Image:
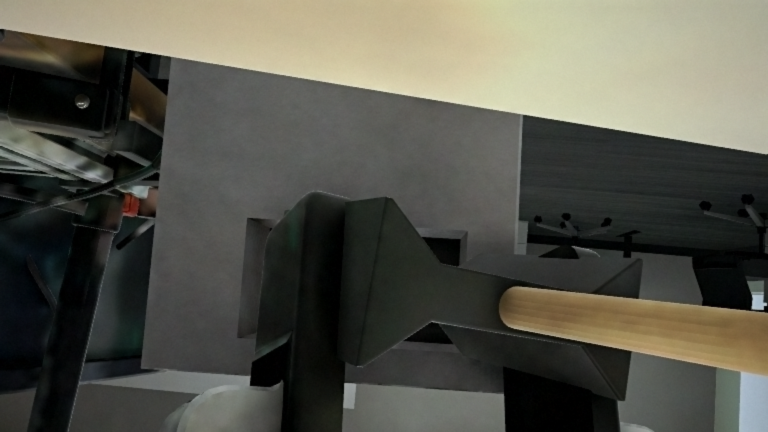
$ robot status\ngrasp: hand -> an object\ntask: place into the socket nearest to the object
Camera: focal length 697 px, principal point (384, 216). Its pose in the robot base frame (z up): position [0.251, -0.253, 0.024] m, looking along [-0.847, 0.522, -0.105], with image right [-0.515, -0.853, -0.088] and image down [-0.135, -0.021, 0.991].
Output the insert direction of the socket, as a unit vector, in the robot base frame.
[-0.88, 0.48, 0.00]
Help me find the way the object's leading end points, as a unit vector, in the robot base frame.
[-0.56, 0.83, -0.03]
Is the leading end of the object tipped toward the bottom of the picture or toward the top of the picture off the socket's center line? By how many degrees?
4° up
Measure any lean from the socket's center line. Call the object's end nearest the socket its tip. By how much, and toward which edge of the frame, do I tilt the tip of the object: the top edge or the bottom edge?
4° toward the bottom edge
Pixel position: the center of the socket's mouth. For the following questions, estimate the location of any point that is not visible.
(352, 284)
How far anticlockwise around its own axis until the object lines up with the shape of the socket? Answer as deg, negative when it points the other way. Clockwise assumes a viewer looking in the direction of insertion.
7
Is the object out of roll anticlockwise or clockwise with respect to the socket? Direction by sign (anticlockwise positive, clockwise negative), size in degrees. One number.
-7
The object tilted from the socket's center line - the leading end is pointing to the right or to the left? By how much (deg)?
27° left
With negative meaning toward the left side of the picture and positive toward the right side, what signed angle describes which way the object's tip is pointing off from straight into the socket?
-27°
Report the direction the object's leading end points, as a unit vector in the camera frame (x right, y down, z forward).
[-0.42, 0.03, 0.91]
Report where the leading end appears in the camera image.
(379, 287)
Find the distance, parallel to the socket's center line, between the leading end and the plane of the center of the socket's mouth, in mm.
Can't tell exactly when looking along the axis: probably 7 to 23 mm. A look from the side would settle it.
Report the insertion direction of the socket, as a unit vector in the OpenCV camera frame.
[0.04, 0.11, 0.99]
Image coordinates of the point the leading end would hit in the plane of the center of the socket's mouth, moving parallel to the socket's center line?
(382, 287)
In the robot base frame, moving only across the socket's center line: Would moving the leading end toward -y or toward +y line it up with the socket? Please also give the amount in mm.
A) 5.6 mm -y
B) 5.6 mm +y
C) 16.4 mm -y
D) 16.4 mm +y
B
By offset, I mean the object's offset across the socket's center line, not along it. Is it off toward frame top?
No
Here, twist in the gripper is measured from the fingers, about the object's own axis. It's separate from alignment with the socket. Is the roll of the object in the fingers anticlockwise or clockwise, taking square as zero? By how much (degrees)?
1° clockwise
